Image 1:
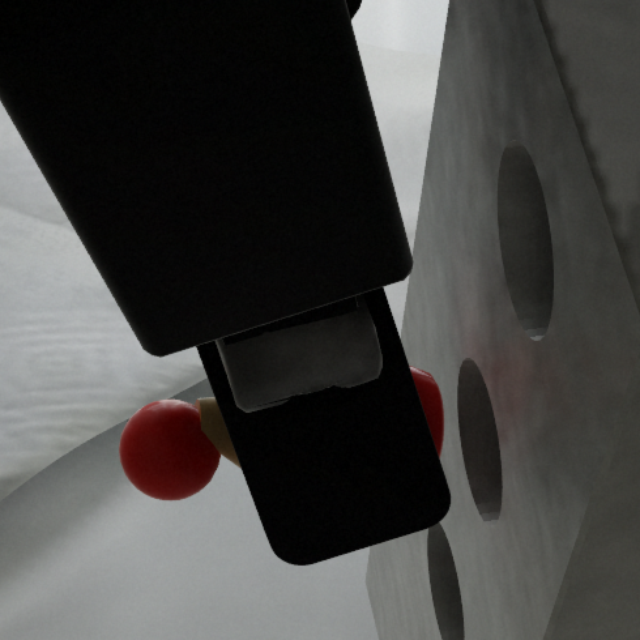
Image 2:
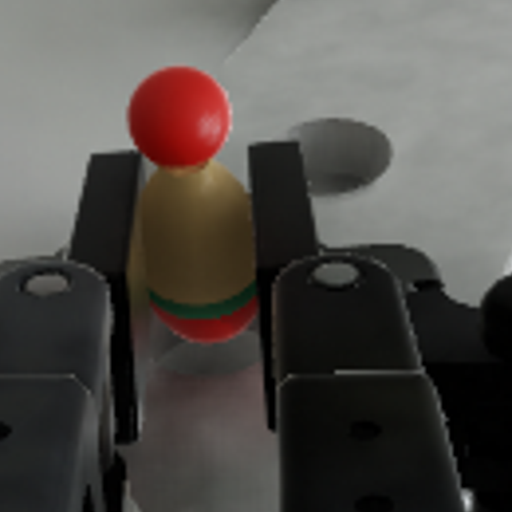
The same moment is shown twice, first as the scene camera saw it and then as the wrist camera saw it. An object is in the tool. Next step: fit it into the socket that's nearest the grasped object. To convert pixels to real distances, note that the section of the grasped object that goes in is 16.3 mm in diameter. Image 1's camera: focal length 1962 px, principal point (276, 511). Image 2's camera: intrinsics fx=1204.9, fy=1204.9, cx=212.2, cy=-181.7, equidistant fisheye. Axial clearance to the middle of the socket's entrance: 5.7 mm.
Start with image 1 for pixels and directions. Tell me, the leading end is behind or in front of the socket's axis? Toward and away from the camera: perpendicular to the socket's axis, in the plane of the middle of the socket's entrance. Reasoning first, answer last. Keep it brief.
Image 1: leading end at (432, 424), socket at (479, 442)
Image 2: leading end at (210, 308), socket at (213, 321)
Let g be the gap along the axis, d the offset away from image 1's camera, and s the offset downward in image 1
s ≈ -3.1 mm
In image 1 it looks 5.2 mm out along the axis: 0.98 g + 0.22 d = 5.2
In image 2 it looks -0.1 mm across the axis (right is positive): 0.9 d - 0.45 s = -0.1
Solving: g = 5.7 mm, d = -1.7 mm
Answer: in front
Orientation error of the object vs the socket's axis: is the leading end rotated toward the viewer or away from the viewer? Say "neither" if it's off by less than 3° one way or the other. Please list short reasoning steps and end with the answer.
If it were straight, the object would be seen about 79° from end-on
It's seen about 75° from end-on
Its back end leans 79 - 75 = 4° toward the viewer, so its leading end points away from the viewer
Answer: away
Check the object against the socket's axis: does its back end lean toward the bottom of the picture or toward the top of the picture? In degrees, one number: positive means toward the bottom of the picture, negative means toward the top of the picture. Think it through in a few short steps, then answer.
Leading end at (432, 424)
30 mm back along its center line: (188, 424)
If it were straight, that would be at (188, 460)
The difference has a component of 34.9 px toward the top of the picture
At about 8.39 px/mm, that's 34.9 / 8.39 = 4.2 mm
Its back end leans asin(4.2 / 30) = 8° that way, so its leading end points toward the bottom of the picture
Answer: -8
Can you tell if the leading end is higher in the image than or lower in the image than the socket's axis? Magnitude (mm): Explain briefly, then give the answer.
Leading end at (432, 424), socket at (479, 442)
Gap along the axis ≈ 5.7 mm
Pushed straight in, it lands at (478, 417)
Its miss has a component of 25.0 px toward the top of the picture
Scale that way ≈ 8.18 px/mm
Offset = 25.0 / 8.18 = 3.1 mm
Answer: 3.1 mm higher
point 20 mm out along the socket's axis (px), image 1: (319, 466)
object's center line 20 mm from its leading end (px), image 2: (193, 207)
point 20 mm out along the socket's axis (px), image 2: (194, 209)
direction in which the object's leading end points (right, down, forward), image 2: [0.10, 0.87, 0.48]
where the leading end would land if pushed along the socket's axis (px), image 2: (215, 338)
